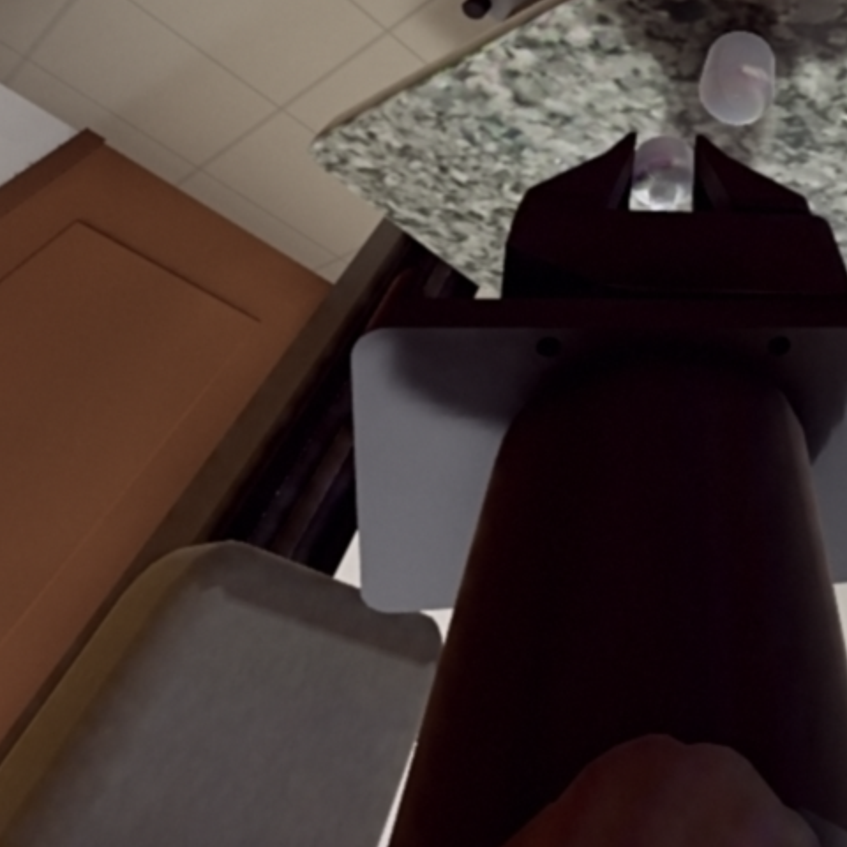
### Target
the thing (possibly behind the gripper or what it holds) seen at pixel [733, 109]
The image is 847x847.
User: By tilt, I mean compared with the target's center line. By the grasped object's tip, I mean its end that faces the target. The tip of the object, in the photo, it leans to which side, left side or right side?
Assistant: left
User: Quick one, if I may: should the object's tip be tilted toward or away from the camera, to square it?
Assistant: Toward
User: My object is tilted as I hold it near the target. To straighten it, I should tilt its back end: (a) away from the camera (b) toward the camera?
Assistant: a
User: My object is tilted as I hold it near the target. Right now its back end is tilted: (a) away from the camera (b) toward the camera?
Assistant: b
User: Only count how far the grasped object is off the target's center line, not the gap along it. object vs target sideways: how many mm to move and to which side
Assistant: 21.9 mm, right
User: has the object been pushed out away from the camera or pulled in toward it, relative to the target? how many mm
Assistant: pushed out away from the camera, 17.4 mm
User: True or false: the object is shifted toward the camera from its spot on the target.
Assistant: False
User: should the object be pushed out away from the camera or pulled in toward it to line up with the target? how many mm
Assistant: pulled in toward the camera, 17.4 mm
